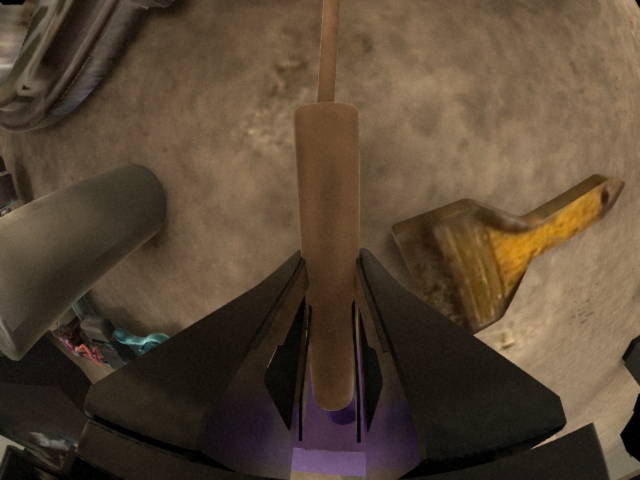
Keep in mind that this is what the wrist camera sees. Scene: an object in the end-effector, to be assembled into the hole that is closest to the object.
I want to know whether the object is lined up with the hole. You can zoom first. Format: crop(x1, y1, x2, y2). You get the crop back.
crop(210, 230, 460, 480)
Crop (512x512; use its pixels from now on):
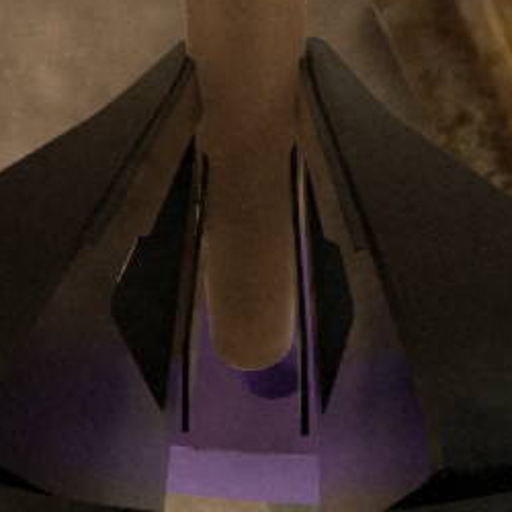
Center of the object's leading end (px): (251, 343)
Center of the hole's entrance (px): (275, 370)
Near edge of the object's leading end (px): (258, 373)
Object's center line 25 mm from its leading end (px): (251, 274)
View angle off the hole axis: 31 degrees
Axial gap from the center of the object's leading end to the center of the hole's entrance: 0.0311 m
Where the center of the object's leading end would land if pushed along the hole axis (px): (266, 401)
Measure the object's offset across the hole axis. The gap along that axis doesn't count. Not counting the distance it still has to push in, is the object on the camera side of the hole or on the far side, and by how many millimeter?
On the camera side, 9.7 mm.
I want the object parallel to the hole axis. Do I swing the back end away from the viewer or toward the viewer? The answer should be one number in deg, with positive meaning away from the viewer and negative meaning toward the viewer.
-1
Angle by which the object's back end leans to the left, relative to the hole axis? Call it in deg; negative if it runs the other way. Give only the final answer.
-8
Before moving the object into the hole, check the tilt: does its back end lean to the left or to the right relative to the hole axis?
Right
